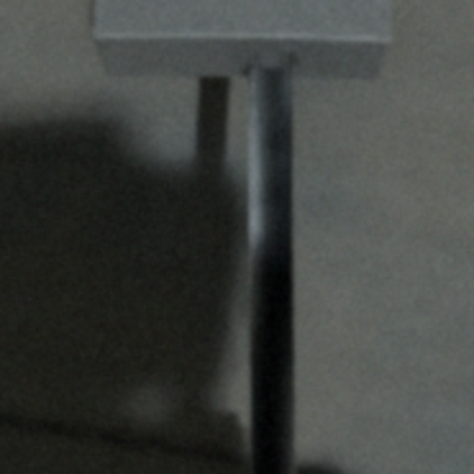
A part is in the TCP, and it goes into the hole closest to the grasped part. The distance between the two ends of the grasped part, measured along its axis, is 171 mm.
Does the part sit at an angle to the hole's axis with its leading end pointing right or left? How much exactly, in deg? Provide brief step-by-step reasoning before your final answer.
Leading end at x=271, y=68
30 mm back along its center line: x=267, y=290
If it were straight, that would be at x=267, y=288
The difference has a component of 0.5 px right
At about 7.85 px/mm, that's 0.5 / 7.85 = 0.1 mm
Its back end leans asin(0.1 / 30) = 0° that way
So: 0°
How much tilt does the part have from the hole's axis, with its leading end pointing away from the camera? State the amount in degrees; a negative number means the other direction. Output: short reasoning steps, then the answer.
If it were straight, the part would be seen about 69° from end-on
It's seen about 73° from end-on
Its back end leans 73 - 69 = 4° away from the camera, so its leading end points towards the camera
So: -4
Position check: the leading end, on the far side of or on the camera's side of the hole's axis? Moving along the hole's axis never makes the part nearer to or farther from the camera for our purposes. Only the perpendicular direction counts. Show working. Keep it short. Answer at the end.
Leading end at x=271, y=68, hole at x=272, y=60
Gap along the axis ≈ 2.0 mm
Pushed straight in, it lands at x=271, y=54
Its miss has a component of 5.5 px towards the camera
Scale that way ≈ 2.68 px/mm
Offset = 5.5 / 2.68 = 2.1 mm
So: camera's side
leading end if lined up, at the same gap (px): x=272, y=73
